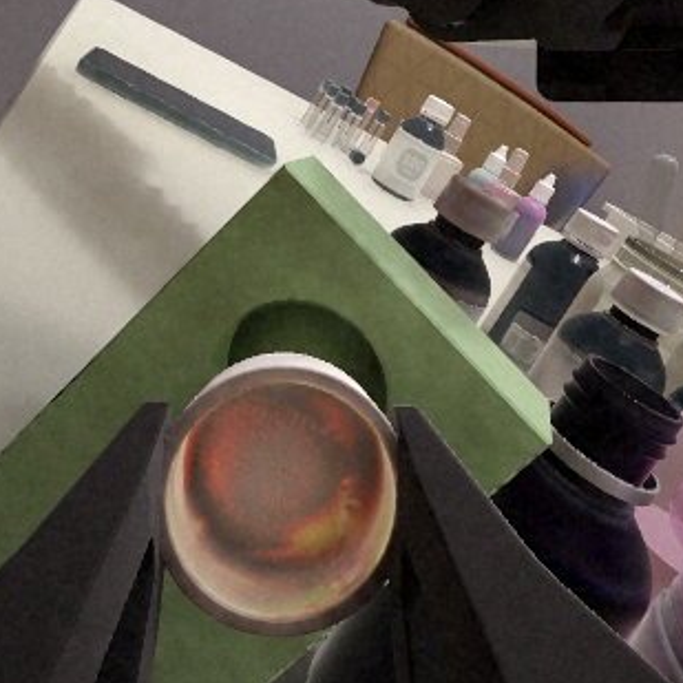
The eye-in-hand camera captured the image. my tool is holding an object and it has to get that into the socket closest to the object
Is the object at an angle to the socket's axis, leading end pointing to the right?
No
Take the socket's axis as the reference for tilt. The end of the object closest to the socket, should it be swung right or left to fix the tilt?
It should be swung right.
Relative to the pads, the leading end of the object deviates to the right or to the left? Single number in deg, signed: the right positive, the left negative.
0
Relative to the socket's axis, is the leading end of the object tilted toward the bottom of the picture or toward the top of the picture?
Down
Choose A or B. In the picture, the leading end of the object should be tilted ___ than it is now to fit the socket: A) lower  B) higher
B
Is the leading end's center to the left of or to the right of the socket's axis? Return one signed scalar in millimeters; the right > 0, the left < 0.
7
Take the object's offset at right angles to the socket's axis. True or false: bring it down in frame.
True
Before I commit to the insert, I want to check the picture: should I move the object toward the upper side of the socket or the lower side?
Move it toward the lower side in the picture.
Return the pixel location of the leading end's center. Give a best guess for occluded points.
(282, 460)
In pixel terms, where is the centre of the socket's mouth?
(295, 390)
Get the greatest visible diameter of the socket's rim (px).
188
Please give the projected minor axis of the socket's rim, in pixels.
171
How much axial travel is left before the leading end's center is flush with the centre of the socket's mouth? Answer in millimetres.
33 mm
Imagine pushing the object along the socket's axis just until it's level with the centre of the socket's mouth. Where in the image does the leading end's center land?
(335, 380)
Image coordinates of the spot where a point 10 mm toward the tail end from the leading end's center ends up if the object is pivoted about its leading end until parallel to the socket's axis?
(259, 493)
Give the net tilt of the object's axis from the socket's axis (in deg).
17
